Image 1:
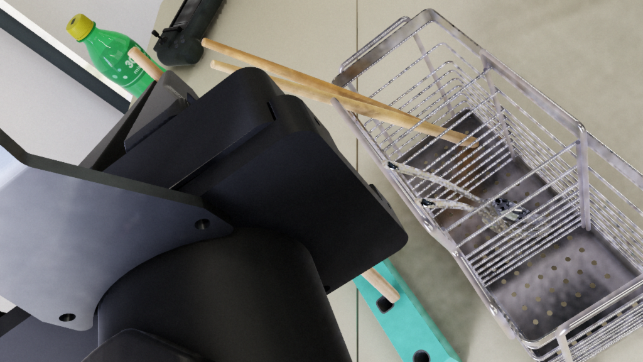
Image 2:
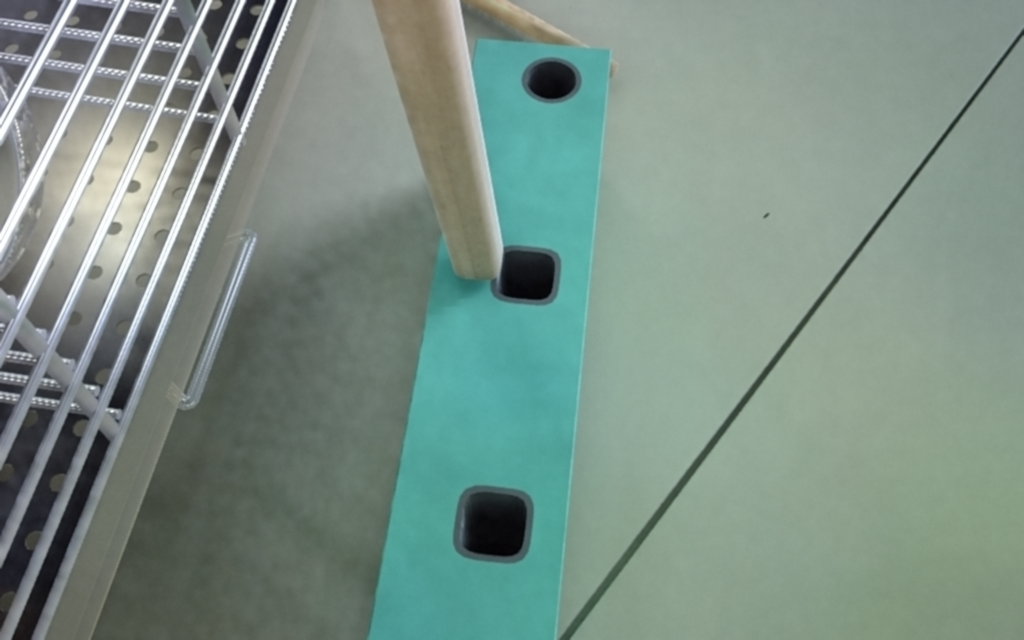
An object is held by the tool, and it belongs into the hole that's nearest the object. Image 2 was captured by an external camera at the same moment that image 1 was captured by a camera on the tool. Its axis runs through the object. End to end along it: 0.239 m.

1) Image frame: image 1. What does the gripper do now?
Tilt the object's back end 4° to the right and 9° toward the bottom of the picture, pivoting on its leading end. Move the object 8.1 mm to the left and 3.3 mm toward the bottom of the picture. Then push it straight in.
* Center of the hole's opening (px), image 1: (385, 303)
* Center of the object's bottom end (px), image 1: (394, 296)
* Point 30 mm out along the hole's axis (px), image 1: (368, 293)
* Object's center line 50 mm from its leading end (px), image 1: (362, 266)
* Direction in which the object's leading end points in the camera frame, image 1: [0.52, 0.56, 0.64]
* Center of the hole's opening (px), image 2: (526, 274)
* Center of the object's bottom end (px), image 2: (478, 259)
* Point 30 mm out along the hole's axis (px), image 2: (526, 174)
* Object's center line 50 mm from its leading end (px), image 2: (445, 114)
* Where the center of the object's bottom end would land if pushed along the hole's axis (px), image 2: (479, 264)
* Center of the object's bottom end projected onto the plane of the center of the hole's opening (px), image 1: (395, 297)
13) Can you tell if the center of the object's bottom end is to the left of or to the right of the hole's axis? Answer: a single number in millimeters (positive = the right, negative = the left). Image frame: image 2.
-8.4
